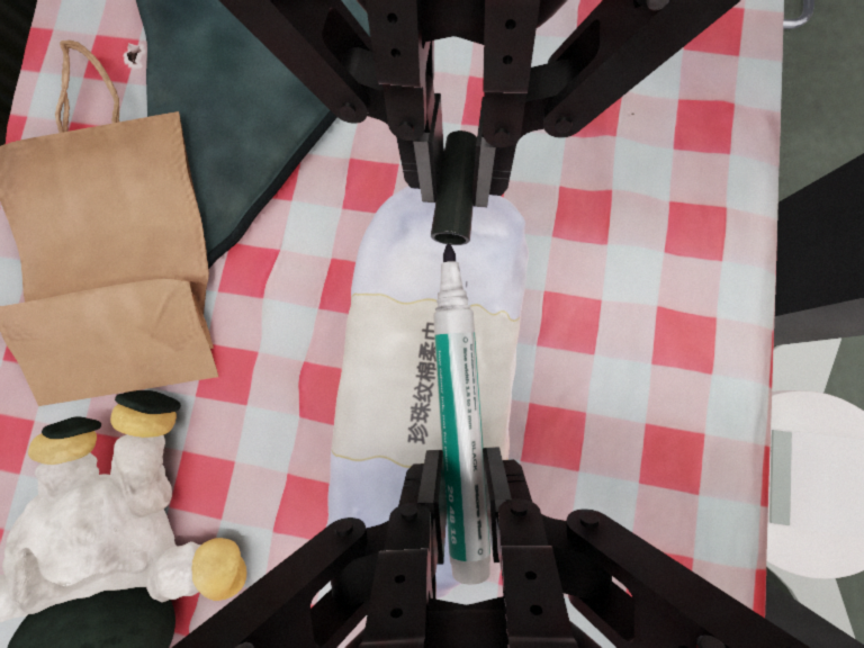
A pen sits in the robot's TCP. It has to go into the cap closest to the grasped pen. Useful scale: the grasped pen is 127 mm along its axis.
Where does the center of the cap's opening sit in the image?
[450, 239]
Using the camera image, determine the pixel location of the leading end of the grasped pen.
[448, 244]
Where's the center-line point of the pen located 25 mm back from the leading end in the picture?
[452, 307]
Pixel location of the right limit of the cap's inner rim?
[465, 241]
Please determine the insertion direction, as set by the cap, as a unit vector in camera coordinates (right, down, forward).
[0.12, -0.99, 0.12]
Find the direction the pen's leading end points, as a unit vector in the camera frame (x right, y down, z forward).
[-0.07, -1.00, 0.06]
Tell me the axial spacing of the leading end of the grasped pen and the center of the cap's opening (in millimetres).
3.6 mm
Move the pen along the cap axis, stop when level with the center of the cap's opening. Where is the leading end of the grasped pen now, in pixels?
[449, 235]
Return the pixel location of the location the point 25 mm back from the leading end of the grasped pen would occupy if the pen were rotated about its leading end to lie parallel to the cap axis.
[440, 306]
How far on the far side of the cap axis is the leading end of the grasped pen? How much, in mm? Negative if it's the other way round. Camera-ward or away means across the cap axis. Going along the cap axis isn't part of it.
-4.0
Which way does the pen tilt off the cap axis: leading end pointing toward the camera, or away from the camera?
Toward
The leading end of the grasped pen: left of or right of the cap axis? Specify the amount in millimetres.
Left, 0.4 mm
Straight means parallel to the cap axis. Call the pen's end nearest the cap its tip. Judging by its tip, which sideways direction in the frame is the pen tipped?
Left
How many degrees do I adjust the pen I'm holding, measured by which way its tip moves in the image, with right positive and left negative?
11°
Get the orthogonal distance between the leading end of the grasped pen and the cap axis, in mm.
4.0 mm
